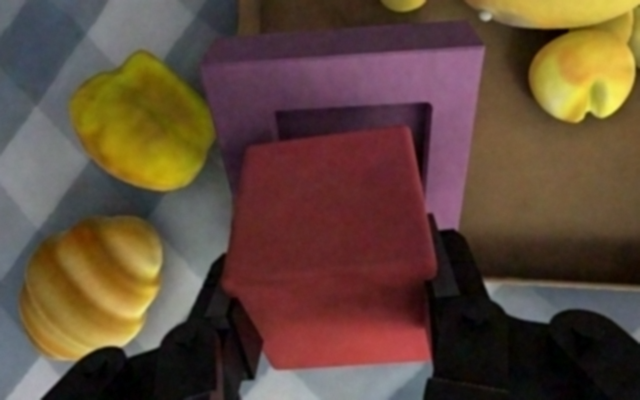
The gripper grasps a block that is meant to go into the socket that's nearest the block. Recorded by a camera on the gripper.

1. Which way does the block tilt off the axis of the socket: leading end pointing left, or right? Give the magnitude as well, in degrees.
2 degrees left
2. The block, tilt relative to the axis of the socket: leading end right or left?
Left
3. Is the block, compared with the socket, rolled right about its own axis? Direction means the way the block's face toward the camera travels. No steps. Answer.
No
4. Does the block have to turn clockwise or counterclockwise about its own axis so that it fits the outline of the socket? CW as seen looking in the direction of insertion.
Clockwise
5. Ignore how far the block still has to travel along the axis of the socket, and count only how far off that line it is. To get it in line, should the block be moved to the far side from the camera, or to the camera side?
To the camera side, 2.3 mm.
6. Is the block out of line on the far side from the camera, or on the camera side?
On the far side from the camera, 2.3 mm.
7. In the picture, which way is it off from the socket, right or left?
left
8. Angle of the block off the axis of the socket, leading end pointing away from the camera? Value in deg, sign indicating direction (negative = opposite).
-8
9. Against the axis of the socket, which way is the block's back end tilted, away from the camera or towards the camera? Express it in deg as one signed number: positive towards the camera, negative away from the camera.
-8
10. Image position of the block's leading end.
(337, 190)
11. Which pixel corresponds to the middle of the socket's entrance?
(352, 174)
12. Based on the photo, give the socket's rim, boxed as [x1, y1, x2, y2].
[268, 101, 433, 232]
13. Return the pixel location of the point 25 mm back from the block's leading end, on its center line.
(338, 249)
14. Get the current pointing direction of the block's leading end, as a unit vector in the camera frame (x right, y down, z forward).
[0.01, -0.73, 0.68]
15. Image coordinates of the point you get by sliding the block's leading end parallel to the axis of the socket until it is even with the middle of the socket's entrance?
(337, 180)
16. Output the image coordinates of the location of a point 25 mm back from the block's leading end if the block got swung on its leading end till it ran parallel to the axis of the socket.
(336, 241)
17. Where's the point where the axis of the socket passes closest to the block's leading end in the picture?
(352, 184)
